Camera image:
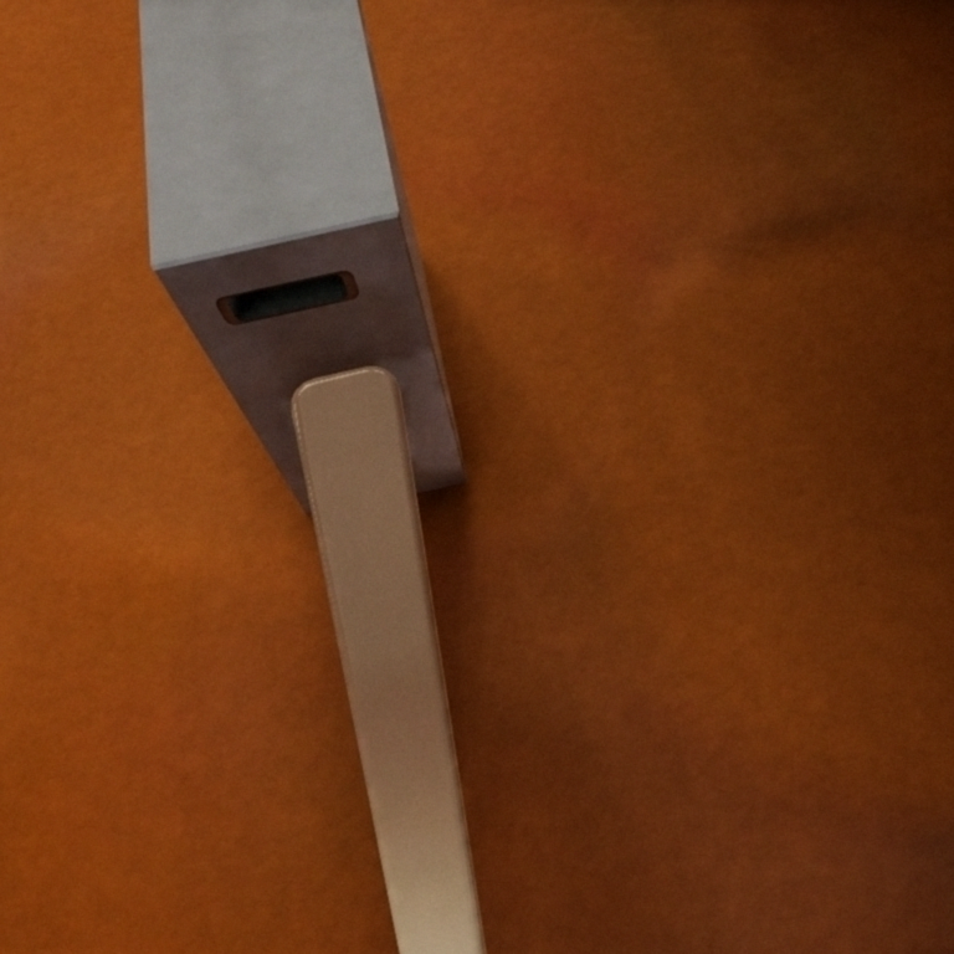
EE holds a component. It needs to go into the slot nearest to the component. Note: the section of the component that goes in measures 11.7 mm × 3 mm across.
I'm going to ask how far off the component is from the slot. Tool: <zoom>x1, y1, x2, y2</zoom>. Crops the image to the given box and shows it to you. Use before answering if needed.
<zoom>120, 200, 670, 750</zoom>
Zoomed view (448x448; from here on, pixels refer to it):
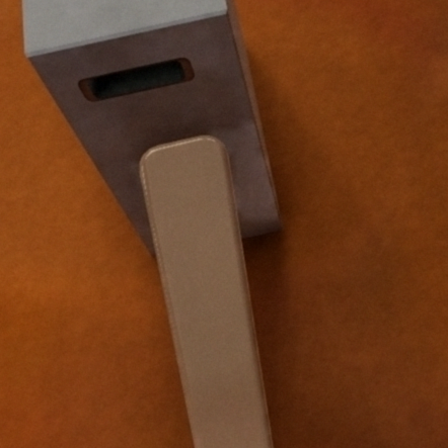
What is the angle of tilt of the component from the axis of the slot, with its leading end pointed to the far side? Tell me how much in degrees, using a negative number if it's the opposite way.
-3
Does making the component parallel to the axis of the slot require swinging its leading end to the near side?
No
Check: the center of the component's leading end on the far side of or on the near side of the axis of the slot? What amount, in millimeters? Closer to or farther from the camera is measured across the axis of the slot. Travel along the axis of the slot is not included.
Far side, 0.2 mm
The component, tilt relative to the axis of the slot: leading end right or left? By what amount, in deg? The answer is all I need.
Left, 1 degree
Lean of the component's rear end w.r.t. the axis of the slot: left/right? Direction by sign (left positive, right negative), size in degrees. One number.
-1
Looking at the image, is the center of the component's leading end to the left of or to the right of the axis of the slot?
Right
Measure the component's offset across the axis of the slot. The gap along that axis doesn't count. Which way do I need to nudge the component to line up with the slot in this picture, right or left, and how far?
Left, 4.7 mm
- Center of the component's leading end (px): (180, 144)
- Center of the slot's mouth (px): (137, 80)
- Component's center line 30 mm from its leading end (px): (218, 359)
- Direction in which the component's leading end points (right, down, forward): [-0.21, -0.89, 0.40]
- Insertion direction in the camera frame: [-0.18, -0.87, 0.46]
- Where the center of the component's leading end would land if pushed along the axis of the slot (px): (170, 77)
